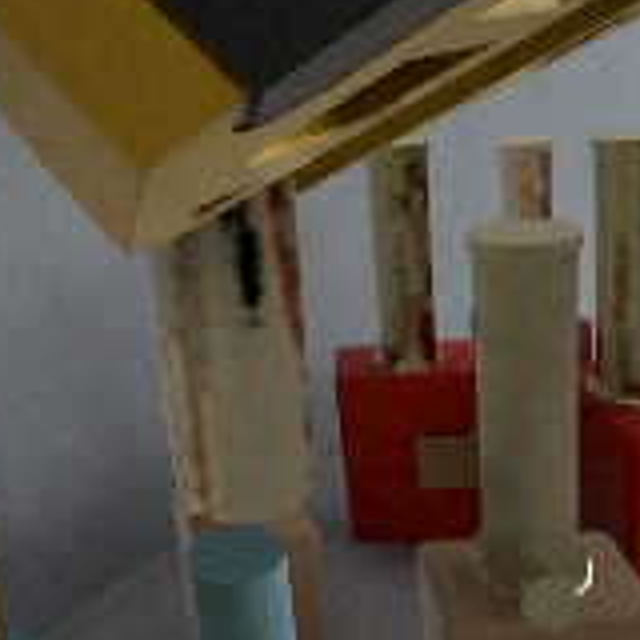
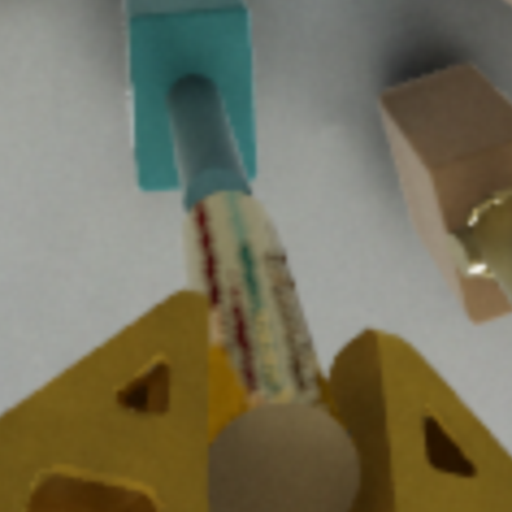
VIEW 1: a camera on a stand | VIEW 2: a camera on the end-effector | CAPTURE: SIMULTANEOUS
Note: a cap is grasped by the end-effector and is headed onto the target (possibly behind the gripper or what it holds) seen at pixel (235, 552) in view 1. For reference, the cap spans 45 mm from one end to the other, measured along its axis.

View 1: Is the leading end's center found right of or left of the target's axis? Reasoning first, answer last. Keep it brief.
Leading end at (246, 484), target at (235, 552)
Gap along the axis ≈ 7.0 mm
Pushed straight on, it lands at (254, 551)
Its miss has a component of 18.8 px right
Scale that way ≈ 10.66 px/mm
Offset = 18.8 / 10.66 = 1.8 mm
Answer: right
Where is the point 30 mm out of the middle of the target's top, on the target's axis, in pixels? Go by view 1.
(195, 243)
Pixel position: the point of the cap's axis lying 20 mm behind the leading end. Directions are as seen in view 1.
(223, 275)
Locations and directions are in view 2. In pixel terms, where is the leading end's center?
(227, 237)
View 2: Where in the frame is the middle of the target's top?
(218, 200)
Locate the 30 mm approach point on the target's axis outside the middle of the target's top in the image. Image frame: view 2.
(248, 321)
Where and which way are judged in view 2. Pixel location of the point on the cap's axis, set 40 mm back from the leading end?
(272, 443)
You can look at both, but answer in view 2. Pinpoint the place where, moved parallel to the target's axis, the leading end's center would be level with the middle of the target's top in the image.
(221, 212)
